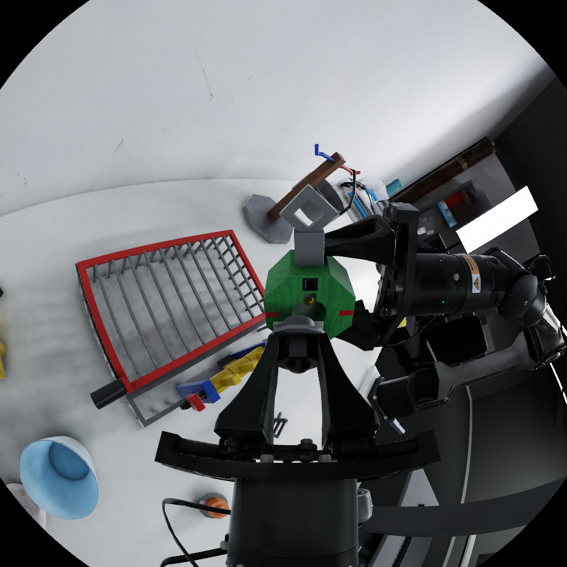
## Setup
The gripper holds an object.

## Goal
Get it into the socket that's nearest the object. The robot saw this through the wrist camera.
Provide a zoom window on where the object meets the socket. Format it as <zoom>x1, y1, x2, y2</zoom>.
<zoom>240, 260, 370, 390</zoom>
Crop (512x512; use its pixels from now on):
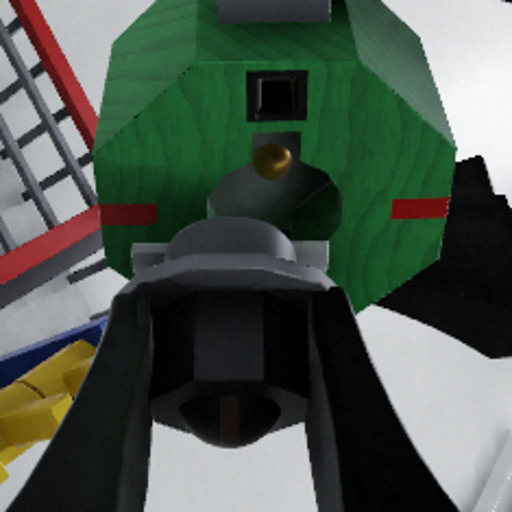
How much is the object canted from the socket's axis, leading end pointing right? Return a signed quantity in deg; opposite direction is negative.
1
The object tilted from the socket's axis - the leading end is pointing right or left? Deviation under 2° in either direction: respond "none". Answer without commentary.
none
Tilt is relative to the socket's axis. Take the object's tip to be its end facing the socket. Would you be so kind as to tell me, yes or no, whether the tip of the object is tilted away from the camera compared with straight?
No
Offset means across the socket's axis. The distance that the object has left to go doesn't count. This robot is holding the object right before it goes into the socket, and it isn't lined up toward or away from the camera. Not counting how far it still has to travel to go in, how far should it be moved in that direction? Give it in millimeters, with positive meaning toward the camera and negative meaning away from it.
+2 mm
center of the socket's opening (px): [275, 211]
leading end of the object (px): [230, 247]
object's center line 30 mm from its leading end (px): [229, 400]
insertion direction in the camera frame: [0.04, -0.56, 0.83]
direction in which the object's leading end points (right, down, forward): [0.03, -0.76, 0.65]
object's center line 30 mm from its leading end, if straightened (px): [230, 376]
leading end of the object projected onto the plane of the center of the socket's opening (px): [229, 221]
